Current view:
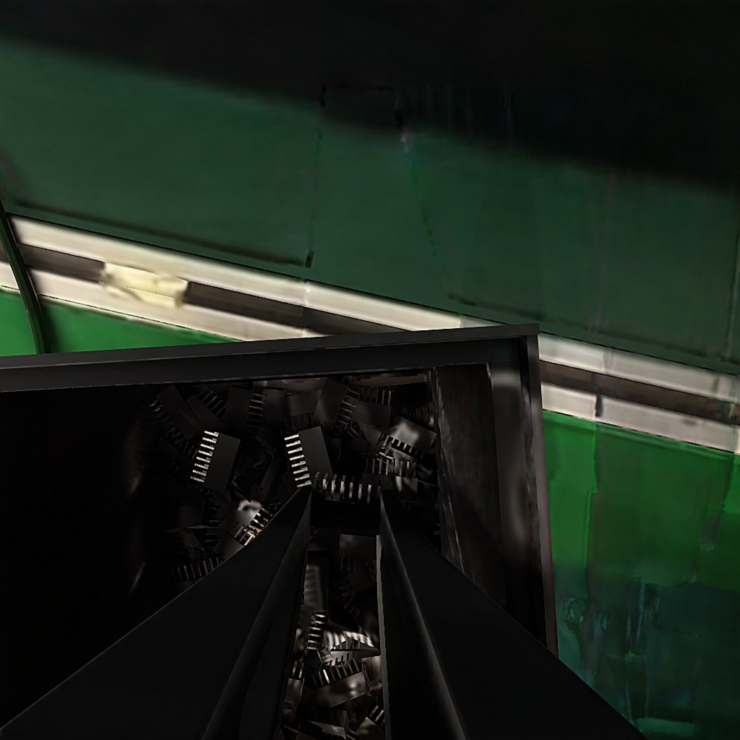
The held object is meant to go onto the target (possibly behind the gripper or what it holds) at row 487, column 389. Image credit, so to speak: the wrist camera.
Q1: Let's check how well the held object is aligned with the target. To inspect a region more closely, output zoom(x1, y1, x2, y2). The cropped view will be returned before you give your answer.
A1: zoom(240, 410, 470, 640)
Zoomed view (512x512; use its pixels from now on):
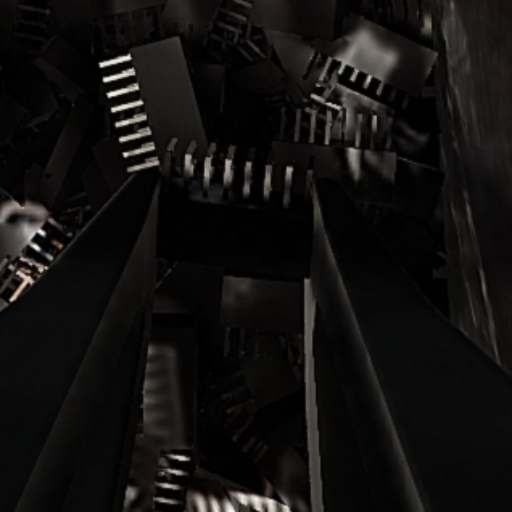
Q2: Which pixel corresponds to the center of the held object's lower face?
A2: (239, 196)
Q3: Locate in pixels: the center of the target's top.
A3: (332, 172)
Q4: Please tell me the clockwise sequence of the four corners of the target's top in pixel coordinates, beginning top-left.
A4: (272, 140), (397, 151), (393, 204), (267, 192)
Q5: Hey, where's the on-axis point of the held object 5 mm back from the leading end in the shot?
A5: (232, 217)
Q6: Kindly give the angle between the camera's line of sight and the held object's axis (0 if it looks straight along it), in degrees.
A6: 29.8°
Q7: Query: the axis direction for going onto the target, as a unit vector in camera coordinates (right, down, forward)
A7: [0.02, 0.01, 1.00]
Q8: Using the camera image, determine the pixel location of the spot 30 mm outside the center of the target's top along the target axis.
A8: (338, 242)
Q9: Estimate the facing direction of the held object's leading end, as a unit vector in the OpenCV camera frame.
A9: [0.09, -0.17, 0.98]
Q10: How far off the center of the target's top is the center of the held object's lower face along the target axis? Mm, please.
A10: 30 mm
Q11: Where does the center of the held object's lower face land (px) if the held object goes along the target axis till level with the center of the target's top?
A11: (254, 137)
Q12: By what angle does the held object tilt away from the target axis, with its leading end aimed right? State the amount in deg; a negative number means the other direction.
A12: +3.3
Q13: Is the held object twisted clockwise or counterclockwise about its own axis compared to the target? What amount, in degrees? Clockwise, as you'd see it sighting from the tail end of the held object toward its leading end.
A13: clockwise, 1.0°
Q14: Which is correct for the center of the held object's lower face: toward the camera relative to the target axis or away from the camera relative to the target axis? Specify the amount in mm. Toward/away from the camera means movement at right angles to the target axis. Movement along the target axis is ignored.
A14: toward, 5 mm
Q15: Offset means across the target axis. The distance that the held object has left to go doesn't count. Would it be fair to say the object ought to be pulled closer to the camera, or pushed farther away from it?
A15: pushed
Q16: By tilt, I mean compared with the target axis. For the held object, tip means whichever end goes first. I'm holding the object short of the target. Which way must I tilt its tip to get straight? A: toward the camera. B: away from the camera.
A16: B
